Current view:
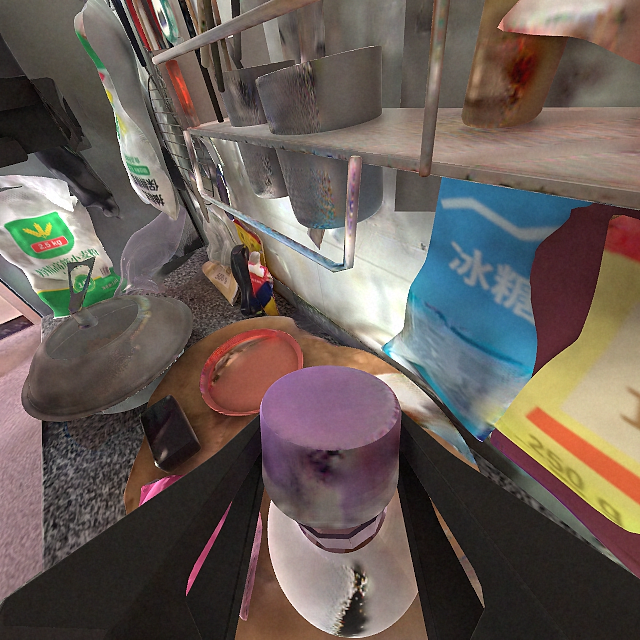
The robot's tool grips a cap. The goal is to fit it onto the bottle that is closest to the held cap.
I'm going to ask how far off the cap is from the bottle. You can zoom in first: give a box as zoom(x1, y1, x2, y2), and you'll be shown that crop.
zoom(260, 350, 530, 620)
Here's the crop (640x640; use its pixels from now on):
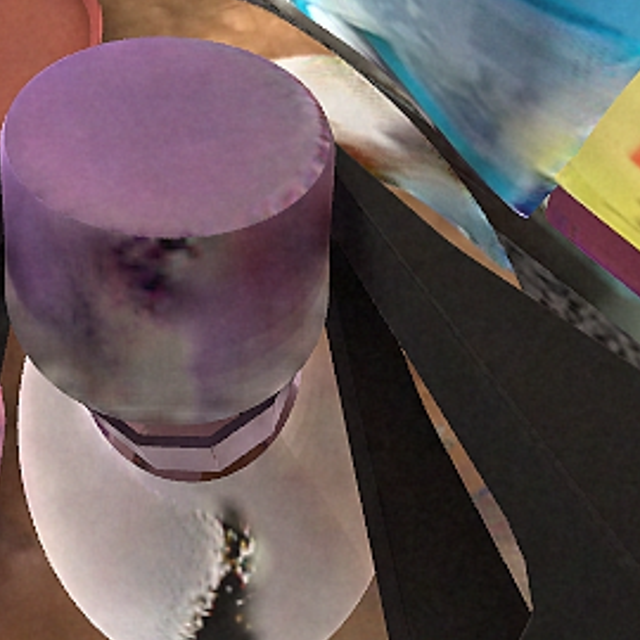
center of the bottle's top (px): (175, 294)
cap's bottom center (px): (165, 263)
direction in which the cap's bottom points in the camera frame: [0.01, 0.94, 0.33]
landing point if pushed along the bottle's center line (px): (174, 294)

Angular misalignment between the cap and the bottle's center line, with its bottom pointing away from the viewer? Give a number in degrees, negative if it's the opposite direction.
-22.4

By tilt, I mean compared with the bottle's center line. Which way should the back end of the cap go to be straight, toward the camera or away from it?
Toward the camera, by 22.4°.

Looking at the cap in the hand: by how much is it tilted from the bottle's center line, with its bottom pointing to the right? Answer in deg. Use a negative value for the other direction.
-12.6
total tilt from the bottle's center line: 25.5 deg
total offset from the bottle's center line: 0.0001 m
